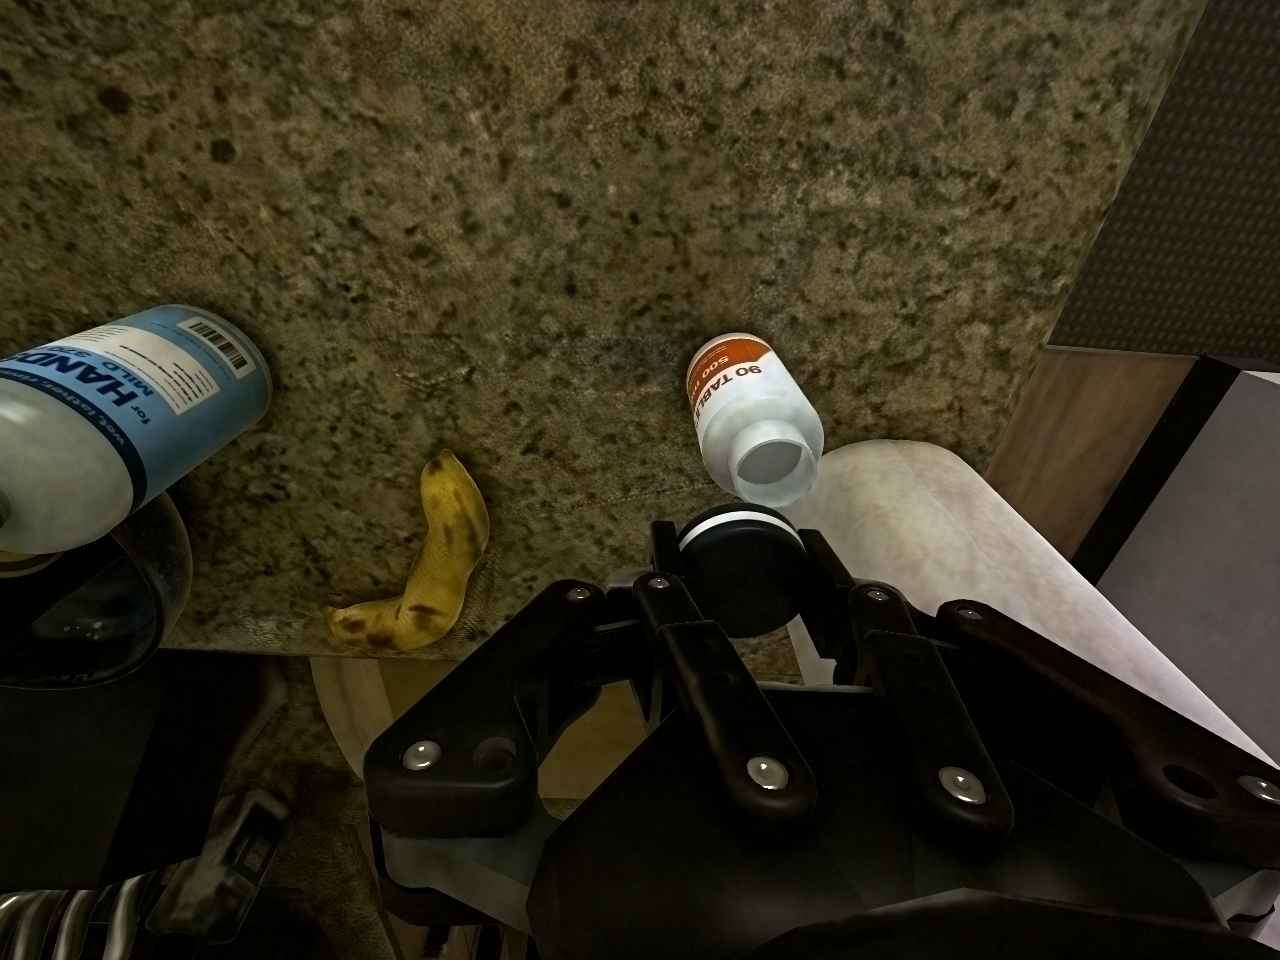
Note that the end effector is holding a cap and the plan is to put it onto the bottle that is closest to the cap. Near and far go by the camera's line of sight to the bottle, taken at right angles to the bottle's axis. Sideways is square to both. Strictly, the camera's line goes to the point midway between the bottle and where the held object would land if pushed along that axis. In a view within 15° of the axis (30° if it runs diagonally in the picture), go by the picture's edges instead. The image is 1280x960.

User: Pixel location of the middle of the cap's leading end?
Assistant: (736, 558)

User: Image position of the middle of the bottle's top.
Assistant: (775, 475)

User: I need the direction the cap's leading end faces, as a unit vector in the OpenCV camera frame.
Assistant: [0.01, -0.46, 0.89]

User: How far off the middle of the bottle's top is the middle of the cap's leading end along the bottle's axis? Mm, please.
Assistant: 48 mm

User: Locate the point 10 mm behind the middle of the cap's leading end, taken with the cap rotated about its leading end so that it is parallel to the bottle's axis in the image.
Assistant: (741, 580)

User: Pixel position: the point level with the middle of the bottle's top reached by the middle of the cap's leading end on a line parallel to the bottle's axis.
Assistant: (715, 477)

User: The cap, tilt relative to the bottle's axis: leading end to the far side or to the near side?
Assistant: Far side

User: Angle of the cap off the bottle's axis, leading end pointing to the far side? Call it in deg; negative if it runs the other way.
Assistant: +4

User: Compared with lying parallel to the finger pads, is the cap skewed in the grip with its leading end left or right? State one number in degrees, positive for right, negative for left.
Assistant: 0

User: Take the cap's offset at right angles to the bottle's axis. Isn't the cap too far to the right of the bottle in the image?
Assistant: No
